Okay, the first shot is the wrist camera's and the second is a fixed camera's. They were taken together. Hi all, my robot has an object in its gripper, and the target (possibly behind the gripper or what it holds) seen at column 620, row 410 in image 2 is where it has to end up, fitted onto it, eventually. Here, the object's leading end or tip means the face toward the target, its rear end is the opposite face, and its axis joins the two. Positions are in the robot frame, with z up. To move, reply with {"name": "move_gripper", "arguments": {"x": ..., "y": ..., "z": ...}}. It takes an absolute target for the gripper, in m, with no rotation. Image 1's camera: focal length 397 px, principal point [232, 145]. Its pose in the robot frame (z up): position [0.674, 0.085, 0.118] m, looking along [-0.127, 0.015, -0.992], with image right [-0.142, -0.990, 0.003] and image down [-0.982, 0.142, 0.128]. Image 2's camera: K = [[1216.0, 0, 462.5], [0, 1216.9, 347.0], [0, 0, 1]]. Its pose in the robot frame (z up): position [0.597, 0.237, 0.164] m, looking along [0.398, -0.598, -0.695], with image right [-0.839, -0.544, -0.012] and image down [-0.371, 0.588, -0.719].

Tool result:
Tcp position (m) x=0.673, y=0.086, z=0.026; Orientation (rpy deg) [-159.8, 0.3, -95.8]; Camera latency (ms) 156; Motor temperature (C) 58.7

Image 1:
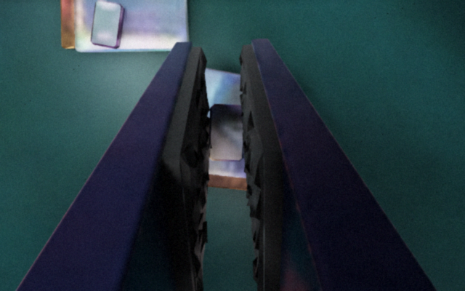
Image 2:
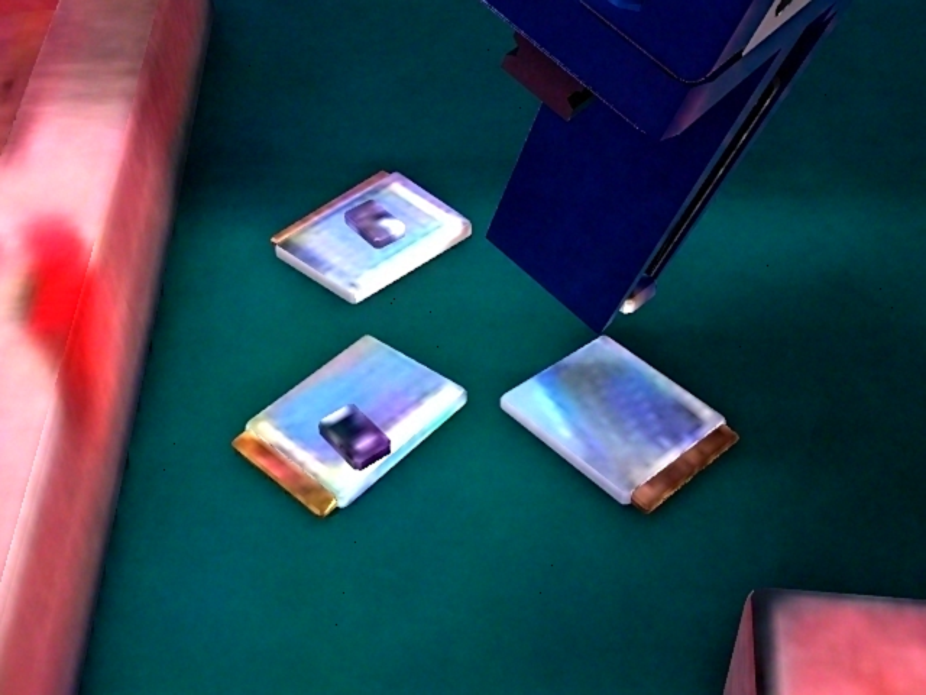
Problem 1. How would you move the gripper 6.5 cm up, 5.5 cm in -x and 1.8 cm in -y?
{"name": "move_gripper", "arguments": {"x": 0.618, "y": 0.068, "z": 0.091}}
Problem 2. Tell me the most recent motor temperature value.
58.7 C
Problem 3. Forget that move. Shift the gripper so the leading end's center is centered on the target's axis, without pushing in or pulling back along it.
{"name": "move_gripper", "arguments": {"x": 0.670, "y": 0.084, "z": 0.026}}
